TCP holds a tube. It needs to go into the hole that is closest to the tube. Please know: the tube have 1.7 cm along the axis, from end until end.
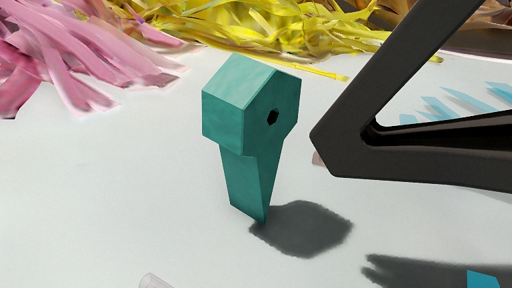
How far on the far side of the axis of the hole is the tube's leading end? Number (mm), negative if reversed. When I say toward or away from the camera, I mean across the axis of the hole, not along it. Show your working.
Leading end at (314,158), hole at (273,116)
Gap along the axis ≈ 16.3 mm
Pushed straight in, it lands at (270,136)
Its miss has a component of 6.6 px away from the camera
Scale that way ≈ 1.71 px/mm
Offset = 6.6 / 1.71 = 3.9 mm
Answer: 3.9

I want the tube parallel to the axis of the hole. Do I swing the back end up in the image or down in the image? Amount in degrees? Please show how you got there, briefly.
Leading end at (314,158)
10 mm back along its center line: (348,164)
If it were straight, that would be at (344,172)
The difference has a component of 9.0 px up in the image
At about 3.59 px/mm, that's 9.0 / 3.59 = 2.5 mm
Its back end leans asin(2.5 / 10) = 14° that way, so its leading end points down in the image
Answer: Down, 14 degrees

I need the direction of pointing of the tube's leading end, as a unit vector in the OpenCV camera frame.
[-0.90, -0.17, 0.41]

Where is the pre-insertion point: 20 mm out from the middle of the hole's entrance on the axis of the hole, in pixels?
(329,142)

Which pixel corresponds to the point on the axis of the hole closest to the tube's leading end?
(318,137)
